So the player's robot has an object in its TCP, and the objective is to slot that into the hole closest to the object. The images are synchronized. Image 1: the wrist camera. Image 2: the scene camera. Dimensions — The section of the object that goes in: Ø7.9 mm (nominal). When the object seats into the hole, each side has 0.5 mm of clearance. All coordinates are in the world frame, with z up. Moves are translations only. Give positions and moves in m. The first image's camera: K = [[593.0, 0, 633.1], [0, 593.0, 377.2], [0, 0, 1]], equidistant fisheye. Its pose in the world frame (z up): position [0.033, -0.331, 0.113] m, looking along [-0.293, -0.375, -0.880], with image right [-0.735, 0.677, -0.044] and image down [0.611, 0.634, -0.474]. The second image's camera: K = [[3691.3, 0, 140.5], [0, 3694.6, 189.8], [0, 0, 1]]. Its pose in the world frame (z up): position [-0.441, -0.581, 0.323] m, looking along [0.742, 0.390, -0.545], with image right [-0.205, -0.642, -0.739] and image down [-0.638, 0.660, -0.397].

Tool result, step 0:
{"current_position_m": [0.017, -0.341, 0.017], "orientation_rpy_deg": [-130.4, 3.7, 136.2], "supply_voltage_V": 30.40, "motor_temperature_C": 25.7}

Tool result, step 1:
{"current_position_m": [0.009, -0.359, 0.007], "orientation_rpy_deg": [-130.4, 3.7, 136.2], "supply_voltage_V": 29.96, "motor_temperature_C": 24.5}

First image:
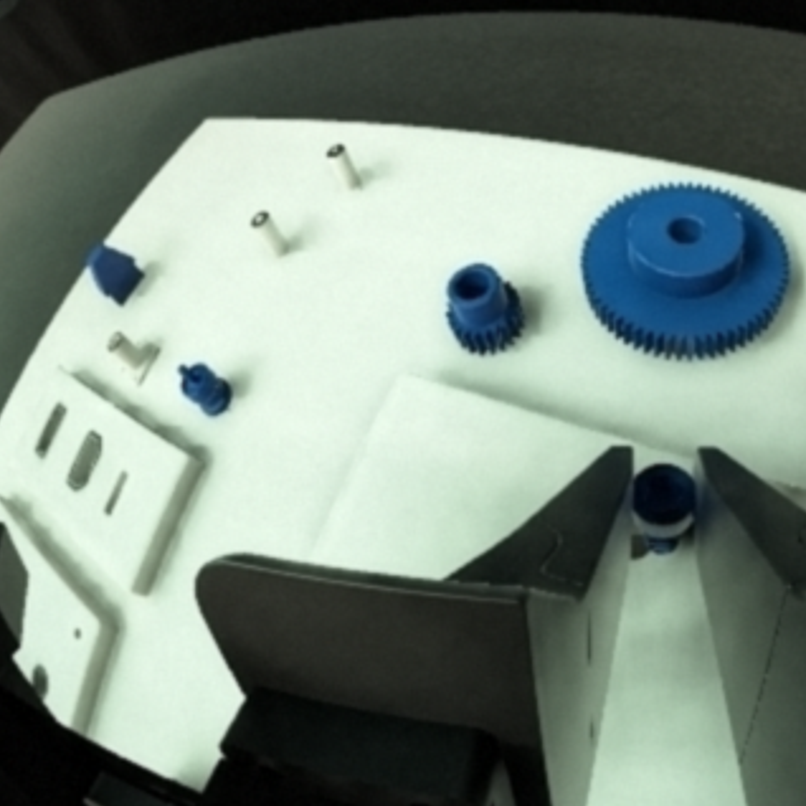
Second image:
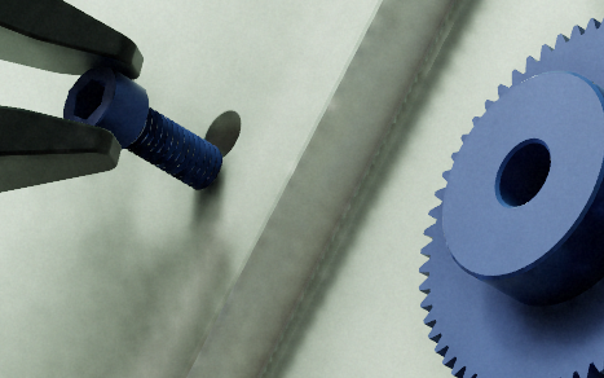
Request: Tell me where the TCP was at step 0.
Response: [0.017, -0.341, 0.017]

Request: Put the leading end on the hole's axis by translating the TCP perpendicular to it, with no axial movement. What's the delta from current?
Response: [0.005, -0.004, 0.000]

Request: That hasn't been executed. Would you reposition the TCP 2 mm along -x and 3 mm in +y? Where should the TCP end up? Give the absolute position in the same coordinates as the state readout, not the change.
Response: [0.007, -0.356, 0.007]
